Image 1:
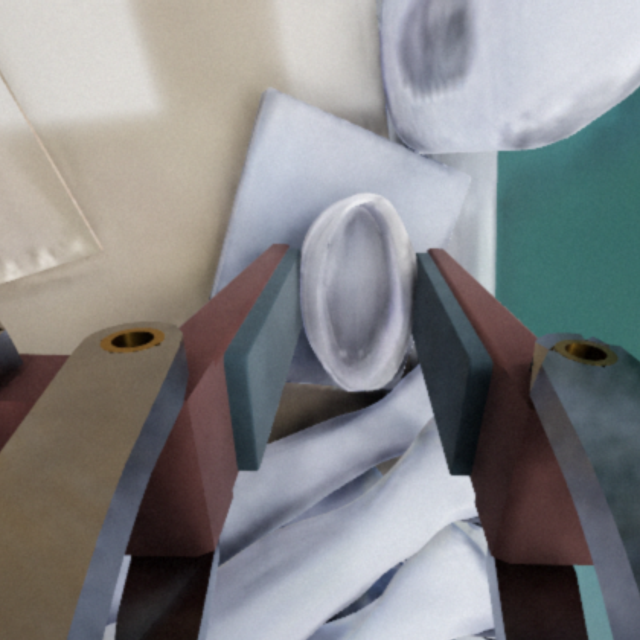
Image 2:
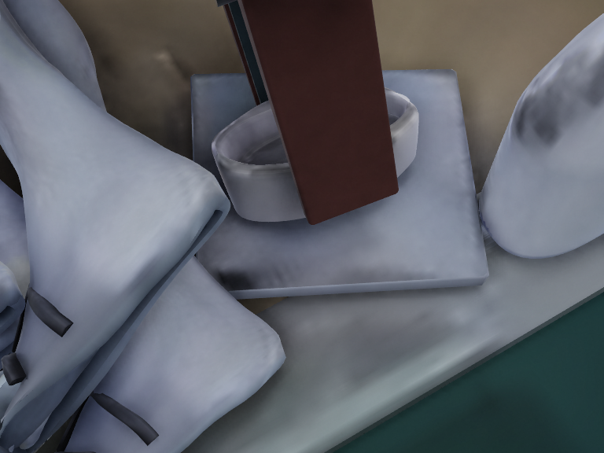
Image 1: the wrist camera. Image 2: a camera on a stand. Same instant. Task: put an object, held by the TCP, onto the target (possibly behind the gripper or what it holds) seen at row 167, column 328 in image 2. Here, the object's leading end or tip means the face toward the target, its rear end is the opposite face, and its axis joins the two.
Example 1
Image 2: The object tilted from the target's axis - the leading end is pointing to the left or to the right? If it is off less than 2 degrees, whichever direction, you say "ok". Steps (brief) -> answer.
Leading end at (321, 169)
10 mm back along its center line: (316, 141)
If it were straight, that would be at (320, 147)
The difference has a component of 3.6 px to the left
At about 4.27 px/mm, that's 3.6 / 4.27 = 0.8 mm
Its rear end leans asin(0.8 / 10) = 5° that way, so its leading end points to the right
Final answer: right
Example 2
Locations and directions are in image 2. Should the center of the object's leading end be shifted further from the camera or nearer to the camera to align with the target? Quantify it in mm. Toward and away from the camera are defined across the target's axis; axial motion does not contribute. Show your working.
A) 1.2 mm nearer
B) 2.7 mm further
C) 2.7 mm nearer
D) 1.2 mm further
Image 2: leading end at (321, 169), target at (328, 167)
Image 1: leading end at (350, 285), target at (338, 273)
Let g be the gap along the axis, d the offset away from image 2's camera, and s the offset to the right in image 2
s ≈ -1.7 mm
In image 2 it looks -0.3 mm out along the axis: 0.5 g + 0.87 d + 0.01 s = -0.3
In image 1 it looks 4.5 mm out along the axis: 0.4 g - 0.89 d - 0.23 s = 4.5
Solving: g = 4.2 mm, d = -2.7 mm
Final answer: B
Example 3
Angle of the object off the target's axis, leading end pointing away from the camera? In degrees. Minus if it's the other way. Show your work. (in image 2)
Leading end at (321, 169)
10 mm back along its center line: (316, 141)
If it were straight, that would be at (320, 147)
The difference has a component of 6.8 px further from the camera
At about 3.65 px/mm, that's 6.8 / 3.65 = 1.9 mm
Its rear end leans asin(1.9 / 10) = 11° that way, so its leading end points nearer to the camera
Final answer: -11
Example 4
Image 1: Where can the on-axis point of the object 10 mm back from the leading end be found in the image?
(356, 295)
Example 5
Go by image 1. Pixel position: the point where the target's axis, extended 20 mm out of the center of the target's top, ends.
(366, 291)
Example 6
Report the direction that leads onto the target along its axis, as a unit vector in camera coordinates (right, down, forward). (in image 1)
[-0.37, -0.39, 0.84]
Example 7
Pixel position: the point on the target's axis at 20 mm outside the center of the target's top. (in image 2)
(327, 123)
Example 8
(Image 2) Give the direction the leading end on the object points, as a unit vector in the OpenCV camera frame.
[0.13, 0.58, 0.80]
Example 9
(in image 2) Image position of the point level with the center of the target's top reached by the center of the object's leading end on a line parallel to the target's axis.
(321, 177)
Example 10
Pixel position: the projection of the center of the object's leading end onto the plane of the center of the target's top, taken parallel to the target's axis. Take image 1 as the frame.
(345, 281)
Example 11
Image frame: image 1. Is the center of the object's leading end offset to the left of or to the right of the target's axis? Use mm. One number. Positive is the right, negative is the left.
2.0
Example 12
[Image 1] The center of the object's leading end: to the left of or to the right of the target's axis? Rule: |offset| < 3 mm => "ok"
ok
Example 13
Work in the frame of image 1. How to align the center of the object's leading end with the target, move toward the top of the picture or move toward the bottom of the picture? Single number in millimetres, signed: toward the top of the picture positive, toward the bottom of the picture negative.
2.5
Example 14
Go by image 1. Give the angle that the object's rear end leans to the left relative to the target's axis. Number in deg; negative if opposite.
12
